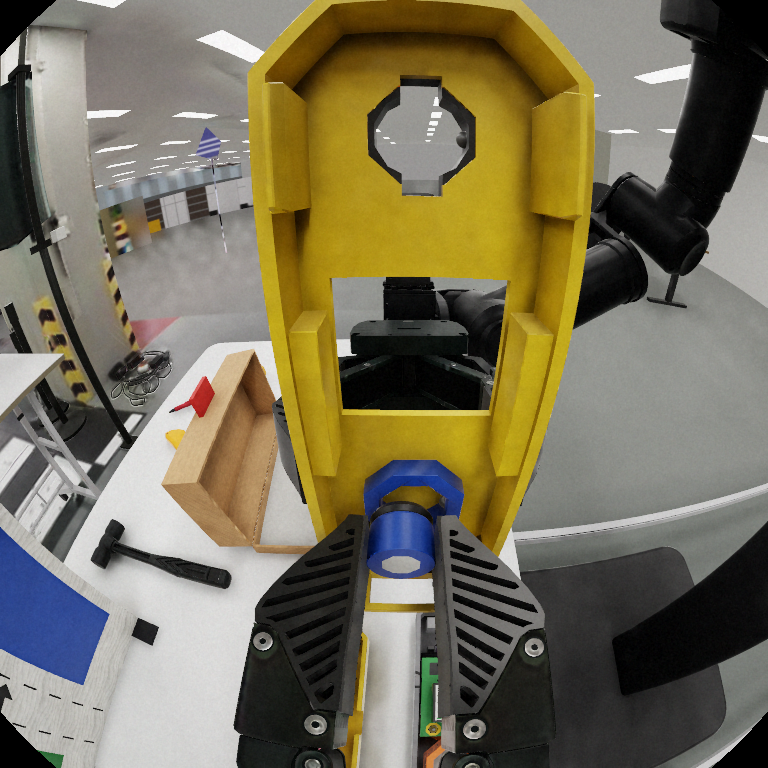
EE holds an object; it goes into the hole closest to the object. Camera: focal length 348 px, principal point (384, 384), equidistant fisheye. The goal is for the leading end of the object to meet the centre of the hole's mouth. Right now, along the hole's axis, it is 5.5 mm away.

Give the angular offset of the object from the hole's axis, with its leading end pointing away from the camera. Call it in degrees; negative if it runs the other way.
-2
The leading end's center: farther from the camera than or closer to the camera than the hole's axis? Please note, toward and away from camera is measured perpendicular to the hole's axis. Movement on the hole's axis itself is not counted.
closer
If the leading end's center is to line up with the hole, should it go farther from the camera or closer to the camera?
farther
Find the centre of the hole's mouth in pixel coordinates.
(413, 508)
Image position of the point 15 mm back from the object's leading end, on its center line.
(401, 553)
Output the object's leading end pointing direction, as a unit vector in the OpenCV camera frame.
[0.04, -0.54, 0.84]
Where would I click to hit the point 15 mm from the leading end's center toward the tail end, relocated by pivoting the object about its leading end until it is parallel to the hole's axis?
(401, 552)
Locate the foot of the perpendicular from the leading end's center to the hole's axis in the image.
(413, 520)
